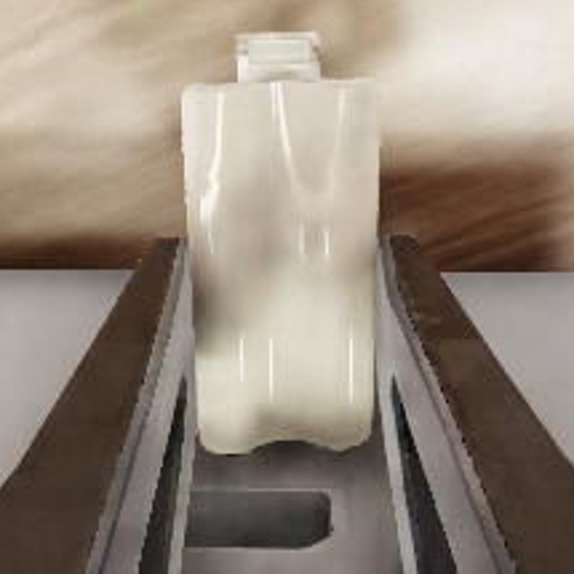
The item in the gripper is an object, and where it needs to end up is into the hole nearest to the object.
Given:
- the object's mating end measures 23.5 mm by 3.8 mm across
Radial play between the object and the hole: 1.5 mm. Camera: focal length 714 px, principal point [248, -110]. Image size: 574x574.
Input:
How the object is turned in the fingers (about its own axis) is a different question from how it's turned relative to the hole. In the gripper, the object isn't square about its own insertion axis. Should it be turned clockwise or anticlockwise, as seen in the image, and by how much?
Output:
clockwise, 3°
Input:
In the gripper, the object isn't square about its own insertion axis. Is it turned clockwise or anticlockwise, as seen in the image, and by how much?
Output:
anticlockwise, 3°
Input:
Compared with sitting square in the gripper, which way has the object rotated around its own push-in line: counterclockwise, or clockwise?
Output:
It has rotated counterclockwise, by 3 degrees.
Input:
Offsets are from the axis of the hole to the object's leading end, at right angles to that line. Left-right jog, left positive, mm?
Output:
7.7 mm
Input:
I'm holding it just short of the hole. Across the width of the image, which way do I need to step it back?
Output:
To the left.
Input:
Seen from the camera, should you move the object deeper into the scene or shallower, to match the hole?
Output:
Shallower
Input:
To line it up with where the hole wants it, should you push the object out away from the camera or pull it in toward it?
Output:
Pull in
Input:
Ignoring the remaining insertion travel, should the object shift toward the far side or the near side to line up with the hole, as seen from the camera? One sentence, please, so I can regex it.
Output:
It should shift toward the near side.
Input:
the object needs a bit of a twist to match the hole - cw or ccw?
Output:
cw
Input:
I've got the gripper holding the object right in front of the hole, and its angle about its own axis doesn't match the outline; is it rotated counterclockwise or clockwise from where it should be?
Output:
It's rotated 4° counterclockwise from where it should be.
